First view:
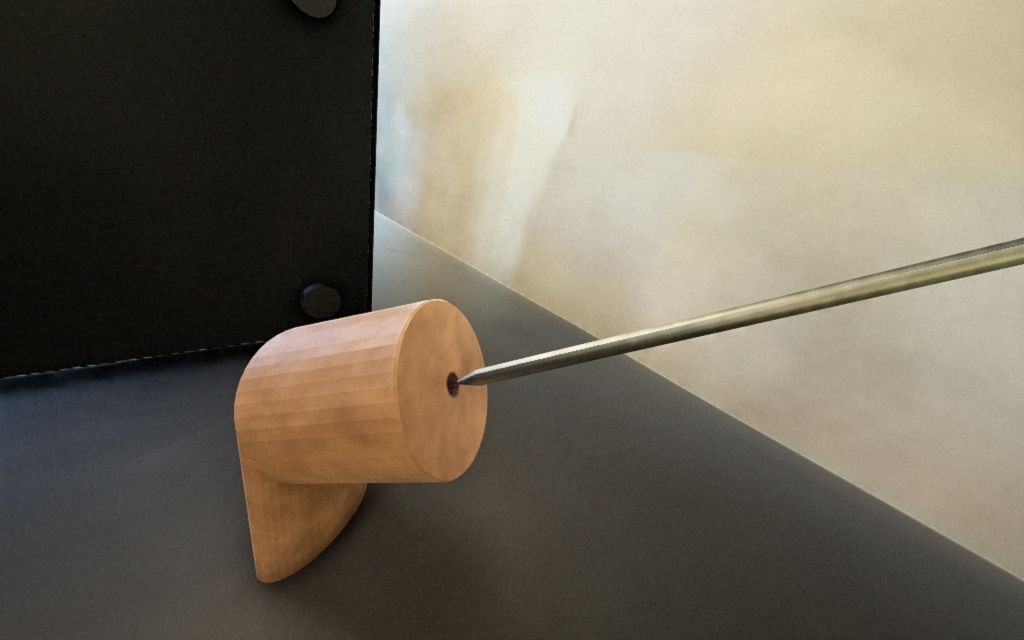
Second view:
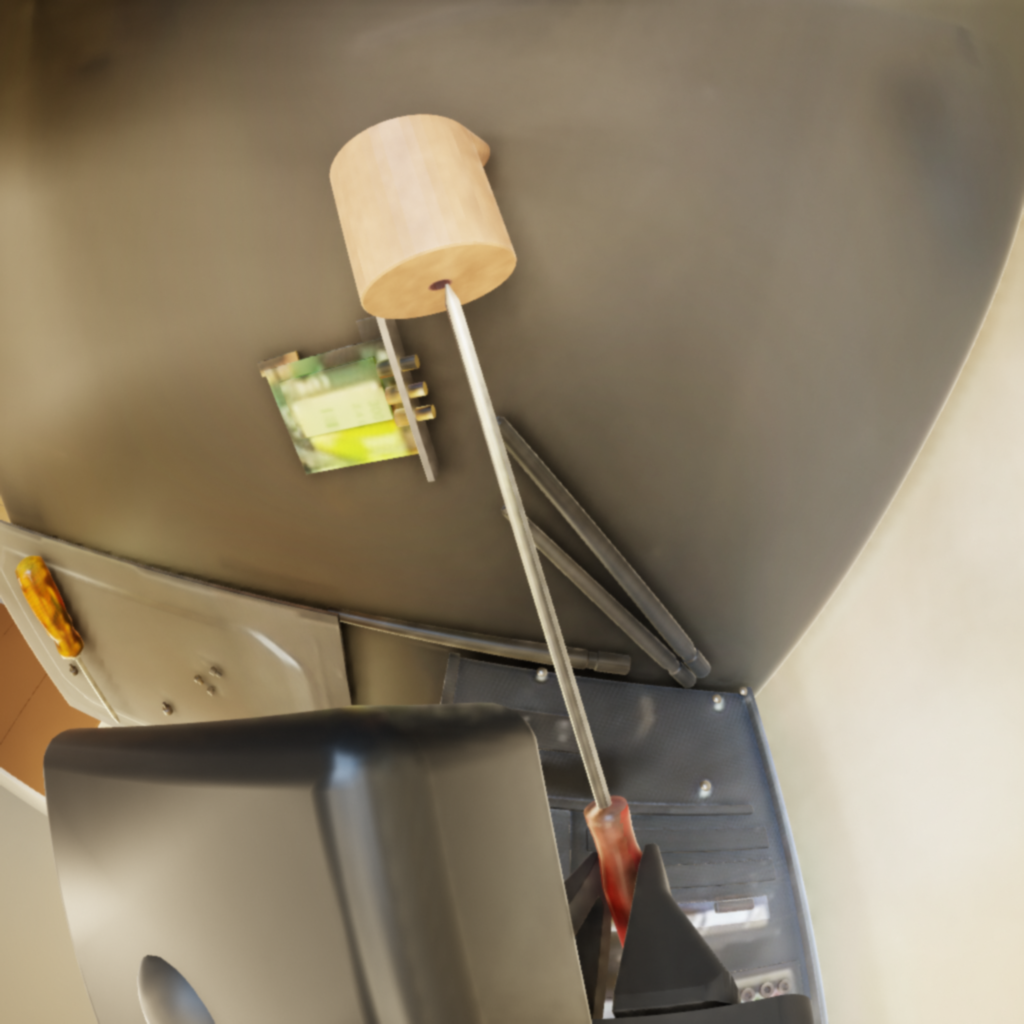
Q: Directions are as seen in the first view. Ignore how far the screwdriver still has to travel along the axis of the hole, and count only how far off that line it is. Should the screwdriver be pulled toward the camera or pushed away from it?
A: pulled
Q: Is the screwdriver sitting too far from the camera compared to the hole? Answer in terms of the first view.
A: Yes
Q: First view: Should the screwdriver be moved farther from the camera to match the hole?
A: No
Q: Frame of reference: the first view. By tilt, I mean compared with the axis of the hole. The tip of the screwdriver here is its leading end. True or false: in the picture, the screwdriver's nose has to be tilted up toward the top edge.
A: True
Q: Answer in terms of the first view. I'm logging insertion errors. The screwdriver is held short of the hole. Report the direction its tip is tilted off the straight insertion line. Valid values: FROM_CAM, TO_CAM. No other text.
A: FROM_CAM
